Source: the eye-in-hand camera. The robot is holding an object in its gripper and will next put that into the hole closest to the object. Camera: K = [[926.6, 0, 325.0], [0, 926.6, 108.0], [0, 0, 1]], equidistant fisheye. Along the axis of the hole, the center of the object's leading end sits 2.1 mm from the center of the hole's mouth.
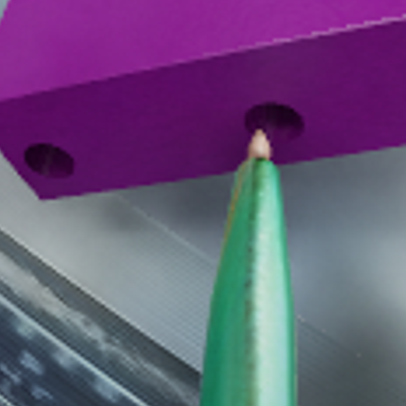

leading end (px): (259, 131)
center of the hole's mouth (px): (273, 123)
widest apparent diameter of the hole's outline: 61 px
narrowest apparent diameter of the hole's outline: 40 px
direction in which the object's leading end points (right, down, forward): [0.00, -0.82, 0.57]
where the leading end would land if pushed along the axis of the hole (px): (261, 122)
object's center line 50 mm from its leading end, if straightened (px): (226, 370)

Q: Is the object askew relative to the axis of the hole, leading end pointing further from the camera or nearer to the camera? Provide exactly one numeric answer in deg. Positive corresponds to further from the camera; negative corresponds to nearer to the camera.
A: -7

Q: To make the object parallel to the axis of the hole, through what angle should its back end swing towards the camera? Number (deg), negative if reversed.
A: 7

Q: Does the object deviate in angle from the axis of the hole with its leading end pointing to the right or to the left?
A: left

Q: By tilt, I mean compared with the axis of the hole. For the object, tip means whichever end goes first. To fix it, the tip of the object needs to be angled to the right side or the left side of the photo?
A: It needs to be angled to the right side.
